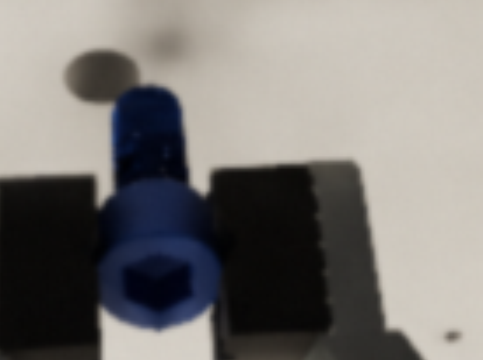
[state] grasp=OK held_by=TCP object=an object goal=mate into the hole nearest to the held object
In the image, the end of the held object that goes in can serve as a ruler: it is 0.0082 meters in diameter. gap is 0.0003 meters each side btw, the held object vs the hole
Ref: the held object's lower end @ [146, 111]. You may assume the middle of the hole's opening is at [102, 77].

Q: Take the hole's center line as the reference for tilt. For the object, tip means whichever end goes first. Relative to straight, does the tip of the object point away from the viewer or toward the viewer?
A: away

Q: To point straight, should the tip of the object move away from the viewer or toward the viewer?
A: toward

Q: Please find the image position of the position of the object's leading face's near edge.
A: [146, 81]

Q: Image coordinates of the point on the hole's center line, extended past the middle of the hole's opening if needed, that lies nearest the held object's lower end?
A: [102, 111]

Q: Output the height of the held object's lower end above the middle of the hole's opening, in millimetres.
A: 5.5 mm

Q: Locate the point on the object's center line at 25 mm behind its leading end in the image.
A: [157, 258]

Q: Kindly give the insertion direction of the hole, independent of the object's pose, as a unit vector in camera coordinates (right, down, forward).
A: [-0.06, -0.64, 0.77]

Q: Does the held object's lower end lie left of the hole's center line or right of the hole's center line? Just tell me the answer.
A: right

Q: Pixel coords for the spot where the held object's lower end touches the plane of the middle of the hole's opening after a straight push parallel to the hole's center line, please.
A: [145, 77]

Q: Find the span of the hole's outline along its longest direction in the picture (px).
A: 74 px

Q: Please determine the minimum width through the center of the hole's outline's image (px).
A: 53 px

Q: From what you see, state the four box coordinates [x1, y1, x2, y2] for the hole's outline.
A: [65, 50, 139, 103]

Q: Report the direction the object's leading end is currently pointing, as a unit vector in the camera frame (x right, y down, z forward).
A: [-0.08, -0.47, 0.88]

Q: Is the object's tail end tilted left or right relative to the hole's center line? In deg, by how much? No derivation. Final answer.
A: right, 1°
